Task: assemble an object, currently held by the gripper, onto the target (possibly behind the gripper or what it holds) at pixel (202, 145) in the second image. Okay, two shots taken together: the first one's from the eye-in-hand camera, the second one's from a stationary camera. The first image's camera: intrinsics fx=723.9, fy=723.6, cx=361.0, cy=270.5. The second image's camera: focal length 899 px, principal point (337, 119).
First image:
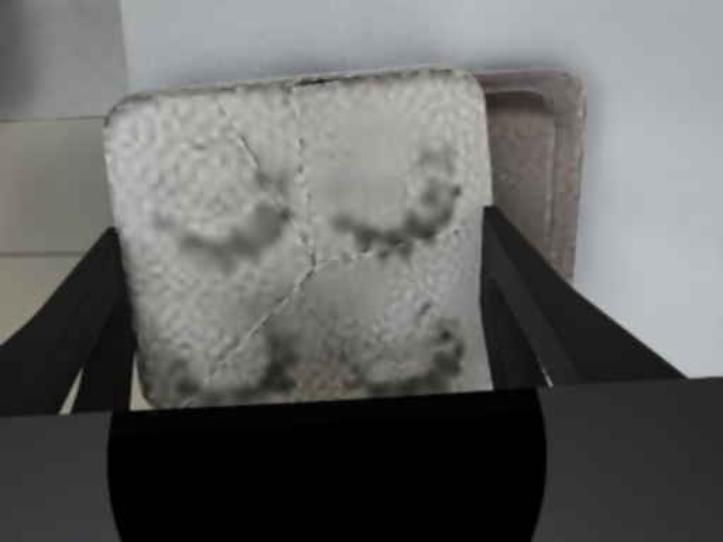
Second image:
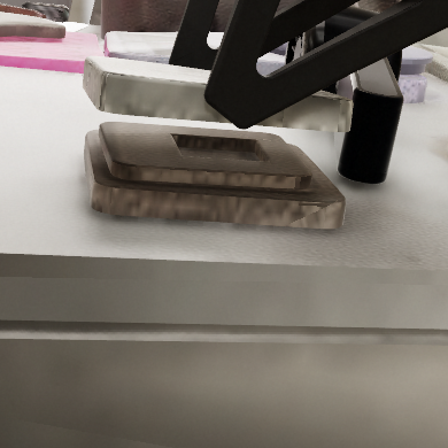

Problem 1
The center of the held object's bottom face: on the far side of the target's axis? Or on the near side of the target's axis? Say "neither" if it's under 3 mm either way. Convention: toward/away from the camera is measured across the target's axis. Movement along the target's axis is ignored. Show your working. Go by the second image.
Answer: The second image: leading end at (215, 107), target at (202, 145)
The first image: leading end at (309, 254), target at (420, 234)
Let g be the gap along the axis, d the offset away from the second image's camera, and s the offset to the right in the second image
s ≈ 3.0 mm
In the second image it looks 12.1 mm out along the axis: 0.98 g + 0.22 d = 12.1
In the first image it looks -25.0 mm across the axis (right is positive): 0.92 d - 0.38 s = -25.0
Solving: g = 18.2 mm, d = -25.9 mm
Final answer: Near side
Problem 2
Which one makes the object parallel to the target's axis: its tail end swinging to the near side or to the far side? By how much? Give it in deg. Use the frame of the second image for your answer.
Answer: 4 degrees to the near side
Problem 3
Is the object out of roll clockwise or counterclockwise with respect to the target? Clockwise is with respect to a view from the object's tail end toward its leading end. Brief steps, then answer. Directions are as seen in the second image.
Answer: Across its leading end, its midline runs from (89, 97) to (331, 116)
Matched to the target, that would run from (88, 96) to (333, 117)
So it's rolled about 4° counterclockwise
Final answer: Counterclockwise
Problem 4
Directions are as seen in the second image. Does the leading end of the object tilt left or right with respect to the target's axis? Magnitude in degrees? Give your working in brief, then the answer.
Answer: Leading end at (215, 107)
10 mm back along its center line: (219, 75)
If it were straight, that would be at (219, 76)
The difference has a component of 0.4 px left
At about 3.24 px/mm, that's 0.4 / 3.24 = 0.1 mm
Its tail end leans asin(0.1 / 10) = 1° that way, so its leading end points right
Final answer: 1 degree right
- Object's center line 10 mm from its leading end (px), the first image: (309, 268)
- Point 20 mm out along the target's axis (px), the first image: (426, 258)
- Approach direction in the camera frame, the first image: [0.01, -0.32, 0.95]
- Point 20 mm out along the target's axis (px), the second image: (208, 88)
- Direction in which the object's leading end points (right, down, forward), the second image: [-0.11, 0.99, 0.10]
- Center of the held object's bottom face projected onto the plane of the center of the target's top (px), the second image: (209, 164)
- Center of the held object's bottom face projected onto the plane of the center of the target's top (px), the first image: (315, 232)
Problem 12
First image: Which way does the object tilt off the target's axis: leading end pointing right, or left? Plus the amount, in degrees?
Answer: 5 degrees left
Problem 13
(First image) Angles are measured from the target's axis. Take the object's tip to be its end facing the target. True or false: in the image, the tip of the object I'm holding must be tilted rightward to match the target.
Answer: True
